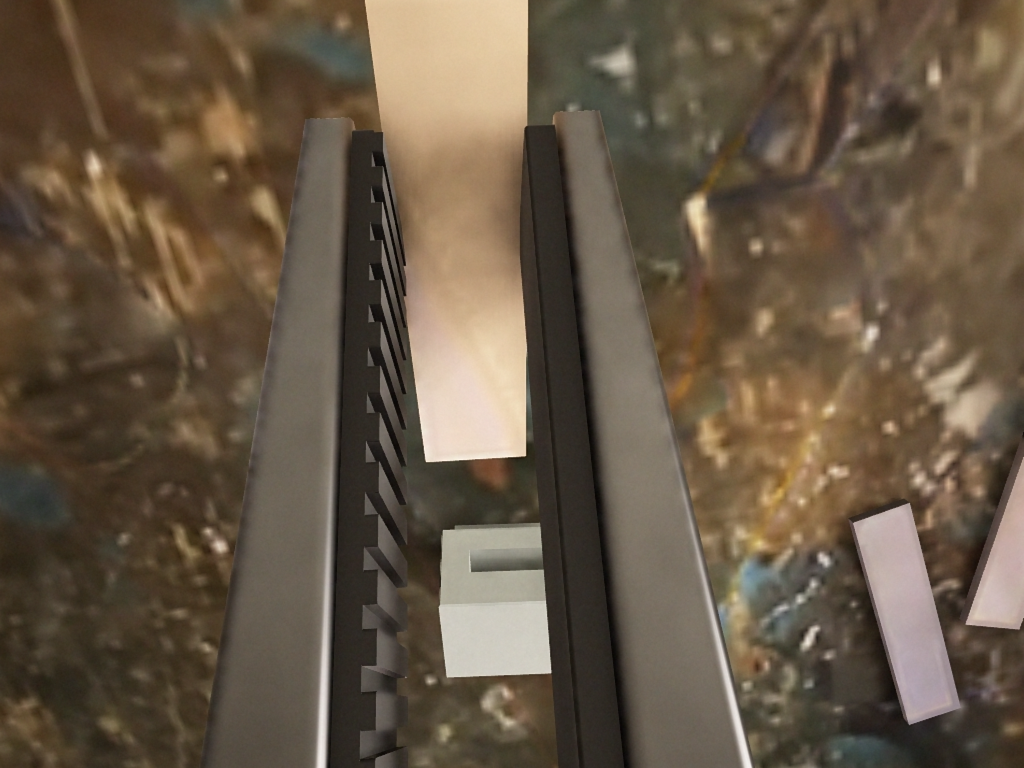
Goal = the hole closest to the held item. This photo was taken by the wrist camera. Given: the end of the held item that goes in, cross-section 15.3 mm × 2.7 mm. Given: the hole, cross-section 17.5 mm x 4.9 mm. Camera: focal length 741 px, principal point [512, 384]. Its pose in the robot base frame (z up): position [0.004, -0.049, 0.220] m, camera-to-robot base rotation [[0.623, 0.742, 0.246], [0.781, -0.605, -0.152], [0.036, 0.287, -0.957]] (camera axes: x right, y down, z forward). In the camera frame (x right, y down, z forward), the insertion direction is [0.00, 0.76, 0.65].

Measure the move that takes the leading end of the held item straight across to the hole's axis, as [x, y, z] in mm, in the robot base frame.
[3.1, 6.1, -2.9]
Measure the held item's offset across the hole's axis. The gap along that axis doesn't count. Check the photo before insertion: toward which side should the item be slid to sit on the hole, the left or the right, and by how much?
The right, 6.6 mm
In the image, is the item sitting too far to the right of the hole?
No
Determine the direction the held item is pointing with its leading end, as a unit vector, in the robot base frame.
[0.73, -0.55, -0.40]
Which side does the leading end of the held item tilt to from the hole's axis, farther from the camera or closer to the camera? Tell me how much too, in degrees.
0°
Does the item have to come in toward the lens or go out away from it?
out
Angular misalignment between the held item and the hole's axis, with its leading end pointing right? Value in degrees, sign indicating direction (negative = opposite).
0
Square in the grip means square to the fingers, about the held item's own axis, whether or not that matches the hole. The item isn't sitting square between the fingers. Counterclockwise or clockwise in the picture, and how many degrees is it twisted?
Counterclockwise, 2°
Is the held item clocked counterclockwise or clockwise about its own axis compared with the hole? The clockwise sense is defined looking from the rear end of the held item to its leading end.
Counterclockwise
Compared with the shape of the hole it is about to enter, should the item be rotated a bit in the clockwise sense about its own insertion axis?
Yes
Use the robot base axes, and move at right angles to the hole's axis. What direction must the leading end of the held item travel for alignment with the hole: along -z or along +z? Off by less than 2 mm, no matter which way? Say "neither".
-z
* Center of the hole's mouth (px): [517, 559]
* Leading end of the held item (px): [475, 453]
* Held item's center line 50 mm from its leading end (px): [457, 132]
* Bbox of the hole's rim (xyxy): [469, 546, 566, 572]
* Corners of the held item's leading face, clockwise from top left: [425, 450], [523, 443], [525, 456], [426, 463]
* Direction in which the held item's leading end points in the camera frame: [0.01, 0.76, 0.65]
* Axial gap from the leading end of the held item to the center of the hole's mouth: 31.4 mm
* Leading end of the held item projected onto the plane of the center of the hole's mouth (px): [481, 575]
